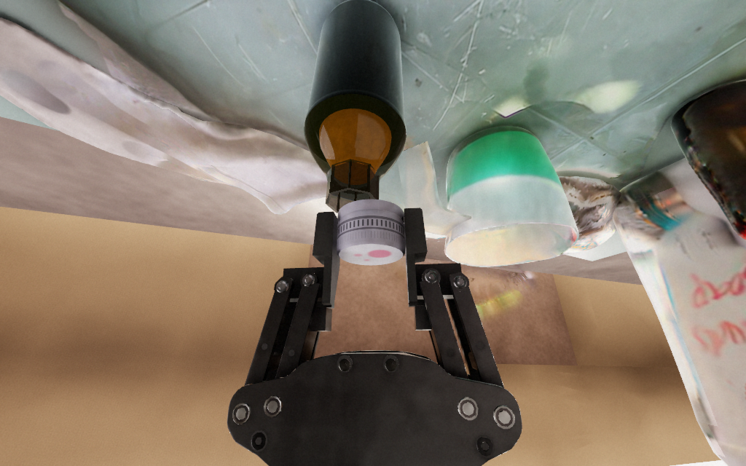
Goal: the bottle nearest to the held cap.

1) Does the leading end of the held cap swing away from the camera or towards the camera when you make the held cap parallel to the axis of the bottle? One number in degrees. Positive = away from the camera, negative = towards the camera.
2
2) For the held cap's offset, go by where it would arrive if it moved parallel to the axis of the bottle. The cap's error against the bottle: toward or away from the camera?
Away
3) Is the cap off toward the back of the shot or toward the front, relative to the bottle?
Toward the back
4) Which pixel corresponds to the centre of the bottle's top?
[352, 203]
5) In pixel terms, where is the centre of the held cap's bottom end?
[370, 216]
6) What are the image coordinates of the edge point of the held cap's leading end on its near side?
[372, 199]
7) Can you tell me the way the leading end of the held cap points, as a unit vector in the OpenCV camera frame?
[0.00, -0.91, 0.40]
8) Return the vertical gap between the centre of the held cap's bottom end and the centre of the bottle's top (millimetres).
5 mm
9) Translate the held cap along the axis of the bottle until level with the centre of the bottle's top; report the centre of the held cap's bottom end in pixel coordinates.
[371, 206]
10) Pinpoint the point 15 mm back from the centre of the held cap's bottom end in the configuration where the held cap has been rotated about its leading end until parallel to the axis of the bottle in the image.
[370, 247]
